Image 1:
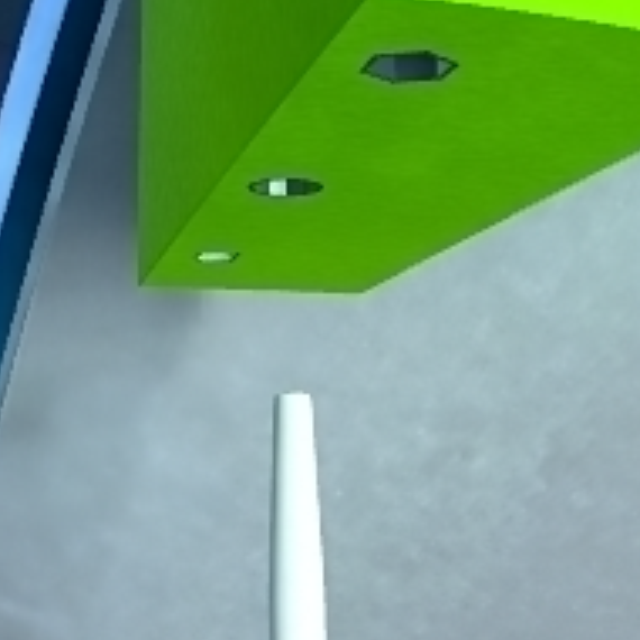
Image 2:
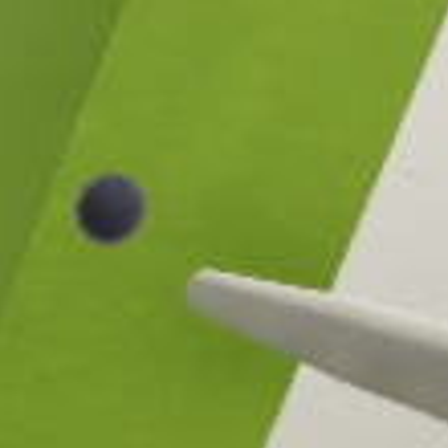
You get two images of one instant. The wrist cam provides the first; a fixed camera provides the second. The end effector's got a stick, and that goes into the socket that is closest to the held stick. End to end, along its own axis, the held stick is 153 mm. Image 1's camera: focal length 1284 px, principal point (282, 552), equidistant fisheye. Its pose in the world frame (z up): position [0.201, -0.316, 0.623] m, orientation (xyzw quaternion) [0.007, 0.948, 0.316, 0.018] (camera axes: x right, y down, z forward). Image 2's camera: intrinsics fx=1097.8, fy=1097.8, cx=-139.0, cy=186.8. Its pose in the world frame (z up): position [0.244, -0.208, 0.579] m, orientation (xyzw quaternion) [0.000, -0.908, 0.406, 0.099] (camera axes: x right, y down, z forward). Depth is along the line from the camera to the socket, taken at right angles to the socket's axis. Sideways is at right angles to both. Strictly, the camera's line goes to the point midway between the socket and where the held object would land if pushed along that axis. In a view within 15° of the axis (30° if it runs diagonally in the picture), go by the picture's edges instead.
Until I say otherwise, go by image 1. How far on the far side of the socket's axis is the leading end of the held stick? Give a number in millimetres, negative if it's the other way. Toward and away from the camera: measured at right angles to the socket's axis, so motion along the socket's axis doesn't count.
3.3
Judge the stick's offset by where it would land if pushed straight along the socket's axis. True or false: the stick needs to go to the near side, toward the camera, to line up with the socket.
True
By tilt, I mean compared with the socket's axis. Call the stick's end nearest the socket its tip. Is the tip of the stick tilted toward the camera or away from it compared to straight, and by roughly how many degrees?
Away from the camera, 4°
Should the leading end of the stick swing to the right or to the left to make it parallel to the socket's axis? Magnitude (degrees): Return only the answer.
Right, 1°
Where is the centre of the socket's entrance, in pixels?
(285, 187)
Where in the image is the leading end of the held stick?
(292, 391)
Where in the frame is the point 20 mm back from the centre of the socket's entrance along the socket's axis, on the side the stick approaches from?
(286, 416)
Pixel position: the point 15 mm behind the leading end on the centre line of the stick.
(295, 562)
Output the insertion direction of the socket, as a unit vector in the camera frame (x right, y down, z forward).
[0.00, -1.00, -0.04]
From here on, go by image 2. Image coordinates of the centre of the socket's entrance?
(110, 209)
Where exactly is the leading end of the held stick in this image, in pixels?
(203, 291)
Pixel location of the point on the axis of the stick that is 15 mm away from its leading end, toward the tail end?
(327, 333)
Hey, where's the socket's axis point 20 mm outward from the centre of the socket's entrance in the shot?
(220, 253)
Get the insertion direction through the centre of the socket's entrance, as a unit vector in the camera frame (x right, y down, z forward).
[-0.17, -0.13, 0.98]
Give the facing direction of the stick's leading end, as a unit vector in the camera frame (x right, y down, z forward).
[-0.19, -0.07, 0.98]
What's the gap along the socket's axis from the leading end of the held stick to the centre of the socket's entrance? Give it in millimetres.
17.6 mm
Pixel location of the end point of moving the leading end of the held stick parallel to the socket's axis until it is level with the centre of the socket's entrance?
(109, 246)
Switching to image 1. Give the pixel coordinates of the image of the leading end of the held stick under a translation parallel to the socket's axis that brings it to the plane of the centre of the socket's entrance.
(291, 196)
